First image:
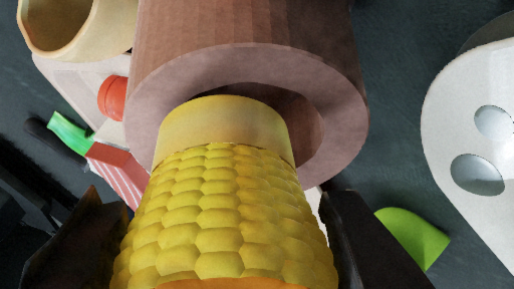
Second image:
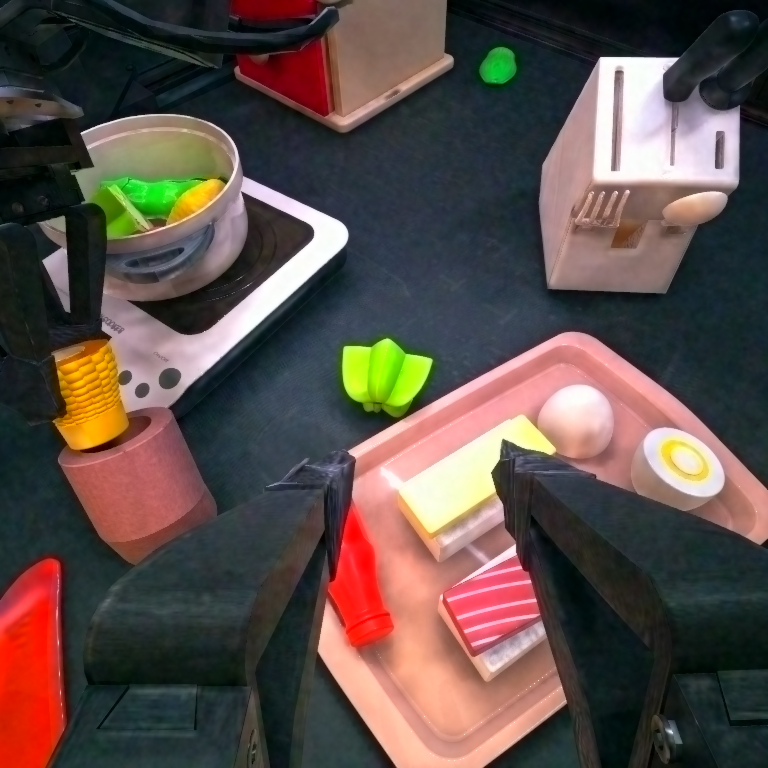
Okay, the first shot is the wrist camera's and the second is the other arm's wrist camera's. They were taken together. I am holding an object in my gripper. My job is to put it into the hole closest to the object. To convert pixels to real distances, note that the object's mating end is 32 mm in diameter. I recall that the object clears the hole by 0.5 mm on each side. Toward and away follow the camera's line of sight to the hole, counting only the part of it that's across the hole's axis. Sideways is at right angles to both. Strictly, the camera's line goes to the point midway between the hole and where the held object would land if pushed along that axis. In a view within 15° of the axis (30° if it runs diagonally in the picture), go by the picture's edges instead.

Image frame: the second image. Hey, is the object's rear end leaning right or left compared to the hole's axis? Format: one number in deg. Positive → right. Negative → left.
1.3
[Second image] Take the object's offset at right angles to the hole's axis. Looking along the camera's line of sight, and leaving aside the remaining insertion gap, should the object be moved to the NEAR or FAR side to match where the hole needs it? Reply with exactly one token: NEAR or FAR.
FAR
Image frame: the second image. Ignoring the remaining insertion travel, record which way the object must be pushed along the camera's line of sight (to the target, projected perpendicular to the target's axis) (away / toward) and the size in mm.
Away, 2 mm
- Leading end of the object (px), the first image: [223, 135]
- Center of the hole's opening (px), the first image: [247, 136]
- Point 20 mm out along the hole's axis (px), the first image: [249, 218]
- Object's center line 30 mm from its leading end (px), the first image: [225, 273]
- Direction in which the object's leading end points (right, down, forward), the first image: [-0.04, -0.80, 0.60]
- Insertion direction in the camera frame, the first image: [-0.04, -0.79, 0.61]
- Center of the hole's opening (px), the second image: [116, 433]
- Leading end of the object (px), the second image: [100, 435]
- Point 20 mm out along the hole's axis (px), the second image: [97, 395]
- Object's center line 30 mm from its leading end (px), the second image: [71, 375]
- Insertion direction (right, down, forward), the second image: [0.26, 0.89, 0.38]
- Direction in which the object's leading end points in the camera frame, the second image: [0.24, 0.90, 0.38]
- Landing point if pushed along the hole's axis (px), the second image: [103, 441]
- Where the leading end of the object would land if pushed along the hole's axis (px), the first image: [223, 123]
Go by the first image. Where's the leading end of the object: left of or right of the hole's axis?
Left
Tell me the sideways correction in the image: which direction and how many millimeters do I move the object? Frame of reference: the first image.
Right, 5 mm
